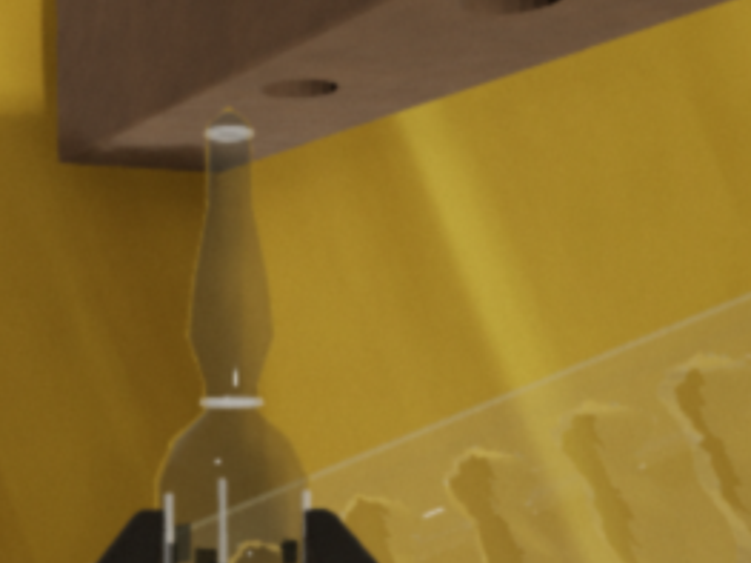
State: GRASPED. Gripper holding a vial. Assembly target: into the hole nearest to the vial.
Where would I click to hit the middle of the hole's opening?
(299, 89)

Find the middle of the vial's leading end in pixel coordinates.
(228, 106)

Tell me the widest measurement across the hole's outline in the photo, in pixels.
77

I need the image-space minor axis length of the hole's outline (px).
18

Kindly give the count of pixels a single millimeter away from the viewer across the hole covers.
2.1

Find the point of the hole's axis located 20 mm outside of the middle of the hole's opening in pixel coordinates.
(304, 264)

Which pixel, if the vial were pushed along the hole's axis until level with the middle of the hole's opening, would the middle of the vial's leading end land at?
(228, 80)

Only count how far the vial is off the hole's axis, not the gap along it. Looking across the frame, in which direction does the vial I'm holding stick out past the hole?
To the left.

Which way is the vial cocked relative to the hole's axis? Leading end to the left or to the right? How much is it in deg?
1° right

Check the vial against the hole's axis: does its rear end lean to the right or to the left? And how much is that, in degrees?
1° left

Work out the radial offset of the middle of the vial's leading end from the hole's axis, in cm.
0.94
